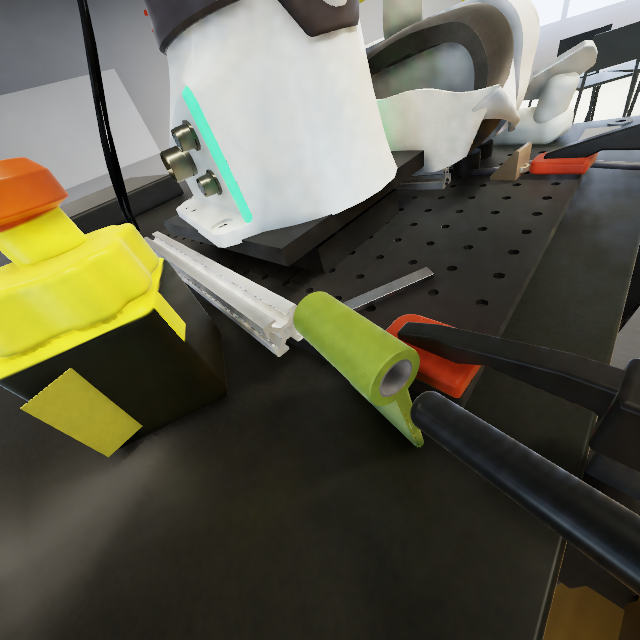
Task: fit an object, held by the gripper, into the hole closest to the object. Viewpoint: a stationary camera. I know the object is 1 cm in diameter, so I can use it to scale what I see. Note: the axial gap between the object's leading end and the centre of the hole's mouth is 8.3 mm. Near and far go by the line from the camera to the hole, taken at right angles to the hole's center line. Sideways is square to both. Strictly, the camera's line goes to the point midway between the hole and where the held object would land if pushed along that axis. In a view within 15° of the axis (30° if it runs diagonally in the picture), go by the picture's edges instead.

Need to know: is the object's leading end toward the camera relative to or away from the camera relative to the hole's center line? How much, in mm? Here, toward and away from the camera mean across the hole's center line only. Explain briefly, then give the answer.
Leading end at (418, 403), hole at (396, 378)
Gap along the axis ≈ 8.3 mm
Pushed straight in, it lands at (394, 384)
Its miss has a component of 2.4 px away from the camera
Scale that way ≈ 1.79 px/mm
Offset = 2.4 / 1.79 = 1.3 mm
Answer: Away, 1.3 mm
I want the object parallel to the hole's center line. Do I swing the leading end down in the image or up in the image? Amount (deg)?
Up, 5°
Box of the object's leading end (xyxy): [406, 387, 429, 418]
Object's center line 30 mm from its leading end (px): (558, 499)
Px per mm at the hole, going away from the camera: 1.8
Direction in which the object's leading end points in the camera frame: [-0.58, -0.35, 0.74]
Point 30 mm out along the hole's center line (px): (507, 466)
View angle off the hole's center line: 62°
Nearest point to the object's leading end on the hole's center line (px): (420, 397)
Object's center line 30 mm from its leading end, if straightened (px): (549, 510)
